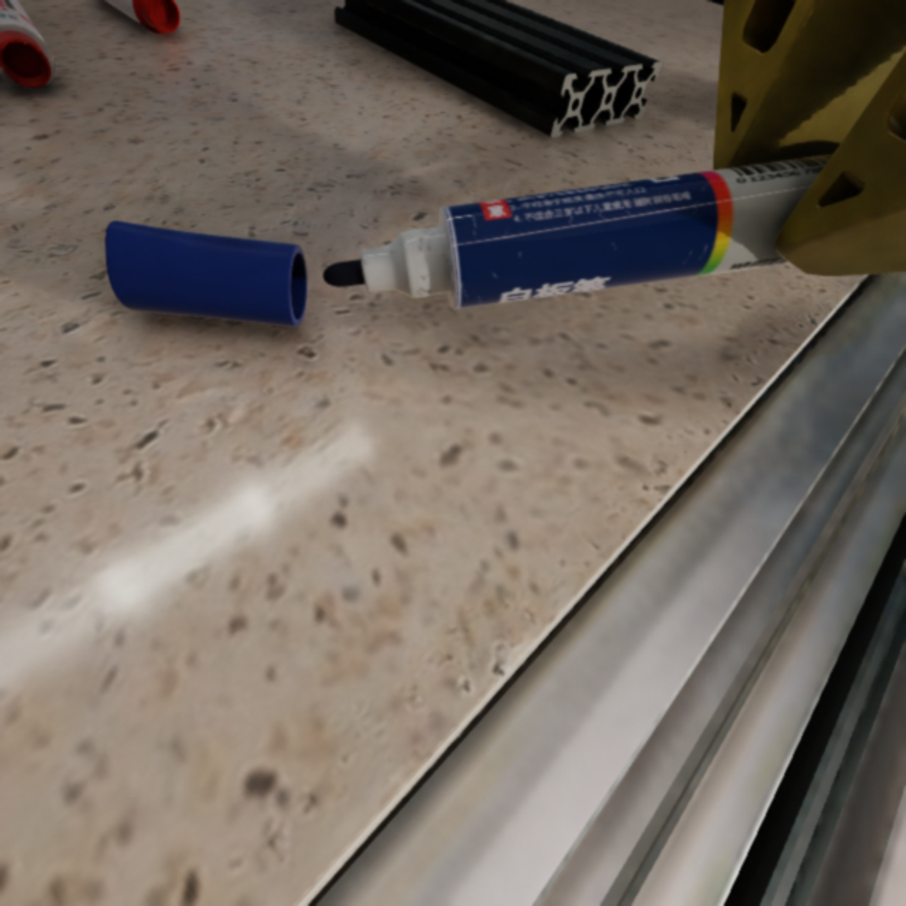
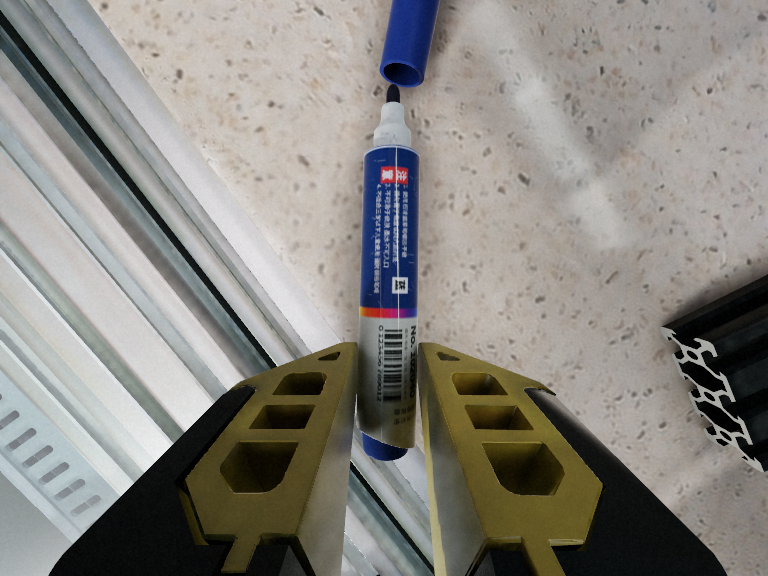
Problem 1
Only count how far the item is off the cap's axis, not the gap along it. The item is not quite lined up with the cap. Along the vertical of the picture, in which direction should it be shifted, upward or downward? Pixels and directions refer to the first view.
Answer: Downward
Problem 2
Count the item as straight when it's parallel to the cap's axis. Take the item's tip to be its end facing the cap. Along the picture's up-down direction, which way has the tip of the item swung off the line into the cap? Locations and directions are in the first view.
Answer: Downward
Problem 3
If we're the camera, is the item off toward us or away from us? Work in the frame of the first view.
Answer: toward us
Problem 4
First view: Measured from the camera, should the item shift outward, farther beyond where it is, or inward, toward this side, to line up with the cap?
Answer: Outward
